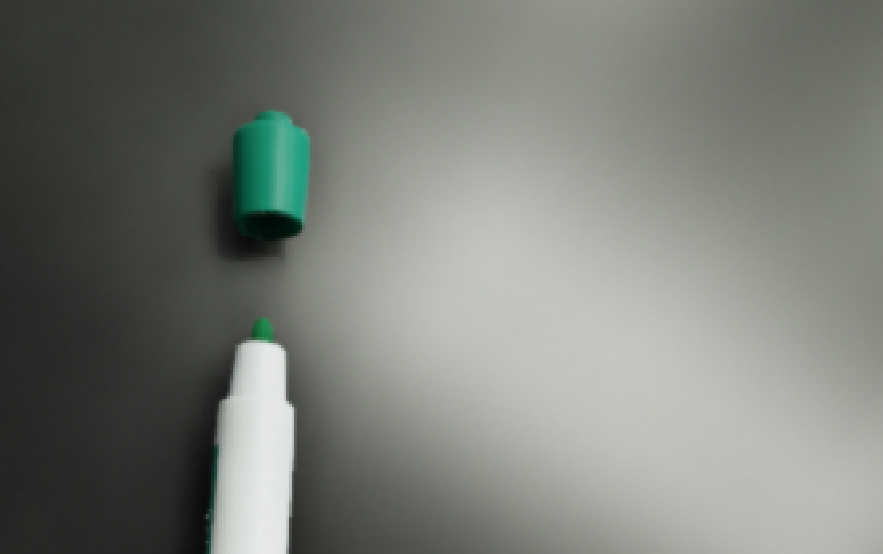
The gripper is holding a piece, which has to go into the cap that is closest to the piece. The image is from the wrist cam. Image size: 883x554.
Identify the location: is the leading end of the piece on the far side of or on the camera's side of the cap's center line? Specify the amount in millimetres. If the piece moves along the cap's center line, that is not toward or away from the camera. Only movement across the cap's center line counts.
0 mm
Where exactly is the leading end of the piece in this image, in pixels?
(263, 320)
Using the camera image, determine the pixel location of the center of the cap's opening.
(269, 226)
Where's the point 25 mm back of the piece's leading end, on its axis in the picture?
(255, 423)
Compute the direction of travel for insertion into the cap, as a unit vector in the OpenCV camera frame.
[0.03, -0.98, 0.21]
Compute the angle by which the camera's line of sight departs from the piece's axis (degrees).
69
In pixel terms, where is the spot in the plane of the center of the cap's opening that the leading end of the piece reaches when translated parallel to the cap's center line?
(268, 226)
